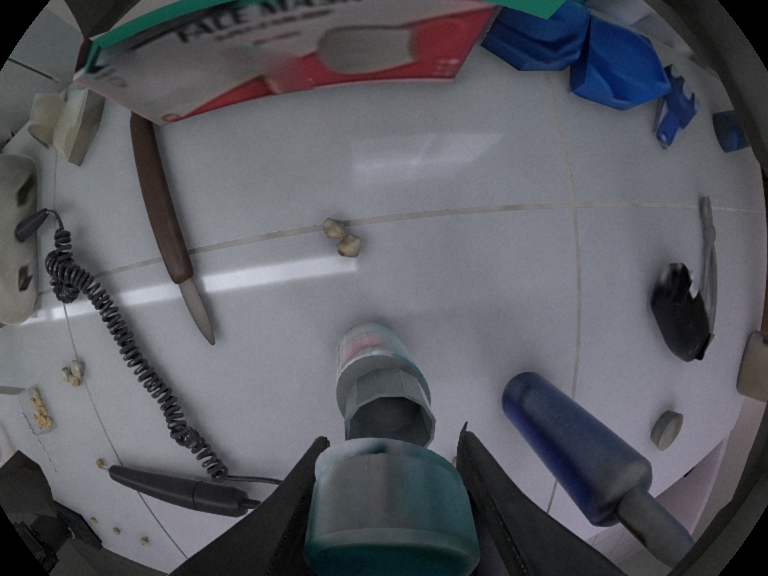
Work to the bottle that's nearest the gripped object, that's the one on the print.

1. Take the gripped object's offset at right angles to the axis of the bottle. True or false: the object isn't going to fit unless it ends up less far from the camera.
False

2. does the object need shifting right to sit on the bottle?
yes

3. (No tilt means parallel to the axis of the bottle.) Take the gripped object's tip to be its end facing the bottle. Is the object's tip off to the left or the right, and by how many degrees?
The right, 7.8°

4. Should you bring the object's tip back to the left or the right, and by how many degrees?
The left, 7.8°

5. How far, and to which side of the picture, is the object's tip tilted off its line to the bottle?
7.8° to the right

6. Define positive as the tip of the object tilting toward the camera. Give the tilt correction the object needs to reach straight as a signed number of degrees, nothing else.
-10.6

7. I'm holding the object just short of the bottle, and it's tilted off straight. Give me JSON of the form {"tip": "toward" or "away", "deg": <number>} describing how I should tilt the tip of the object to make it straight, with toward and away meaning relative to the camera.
{"tip": "away", "deg": 10.6}
